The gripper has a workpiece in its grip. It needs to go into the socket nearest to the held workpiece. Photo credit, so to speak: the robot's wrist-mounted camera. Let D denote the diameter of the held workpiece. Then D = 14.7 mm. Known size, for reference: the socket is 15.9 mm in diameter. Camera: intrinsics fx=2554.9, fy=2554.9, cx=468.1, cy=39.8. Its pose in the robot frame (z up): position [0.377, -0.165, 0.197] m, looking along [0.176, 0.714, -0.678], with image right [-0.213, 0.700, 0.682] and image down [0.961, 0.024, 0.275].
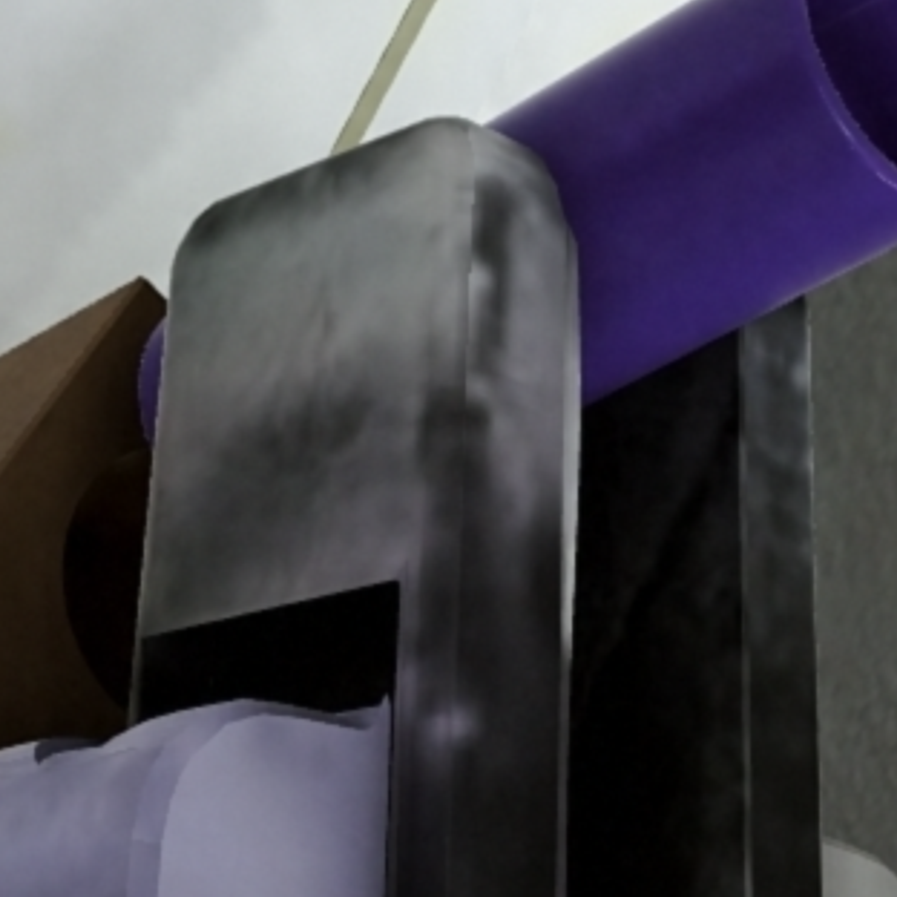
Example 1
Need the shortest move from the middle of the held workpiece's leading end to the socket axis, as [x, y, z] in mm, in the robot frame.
[5.9, -3.1, 4.8]
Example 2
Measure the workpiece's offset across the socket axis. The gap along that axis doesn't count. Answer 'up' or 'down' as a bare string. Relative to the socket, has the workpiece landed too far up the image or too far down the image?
up
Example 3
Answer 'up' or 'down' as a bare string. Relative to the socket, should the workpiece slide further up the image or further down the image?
down
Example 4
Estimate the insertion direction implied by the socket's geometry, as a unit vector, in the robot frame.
[0.63, 0.00, -0.78]
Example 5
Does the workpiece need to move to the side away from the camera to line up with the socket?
No
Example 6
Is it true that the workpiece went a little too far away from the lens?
Yes
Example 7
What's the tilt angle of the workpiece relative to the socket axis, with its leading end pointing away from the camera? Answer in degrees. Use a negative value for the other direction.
-6
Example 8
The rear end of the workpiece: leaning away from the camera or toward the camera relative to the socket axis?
away
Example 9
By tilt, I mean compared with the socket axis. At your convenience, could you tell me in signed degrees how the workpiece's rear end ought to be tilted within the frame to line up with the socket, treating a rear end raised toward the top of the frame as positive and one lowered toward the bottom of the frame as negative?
-3°
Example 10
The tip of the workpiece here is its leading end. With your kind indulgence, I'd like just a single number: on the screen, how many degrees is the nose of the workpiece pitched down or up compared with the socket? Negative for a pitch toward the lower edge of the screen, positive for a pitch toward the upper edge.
-3°
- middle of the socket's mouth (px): (188, 591)
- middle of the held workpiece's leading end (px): (241, 428)
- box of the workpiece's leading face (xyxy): [135, 302, 341, 559]
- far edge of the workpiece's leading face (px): (323, 395)
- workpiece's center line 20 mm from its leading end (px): (507, 279)
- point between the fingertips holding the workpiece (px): (484, 259)
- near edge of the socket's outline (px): (77, 644)
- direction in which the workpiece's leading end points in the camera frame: [-0.71, 0.45, 0.54]
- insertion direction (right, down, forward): [-0.66, 0.39, 0.64]
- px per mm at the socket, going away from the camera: 14.8
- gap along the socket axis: 4 mm
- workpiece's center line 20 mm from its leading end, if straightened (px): (489, 308)
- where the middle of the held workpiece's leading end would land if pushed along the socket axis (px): (199, 448)
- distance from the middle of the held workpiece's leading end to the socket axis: 8 mm
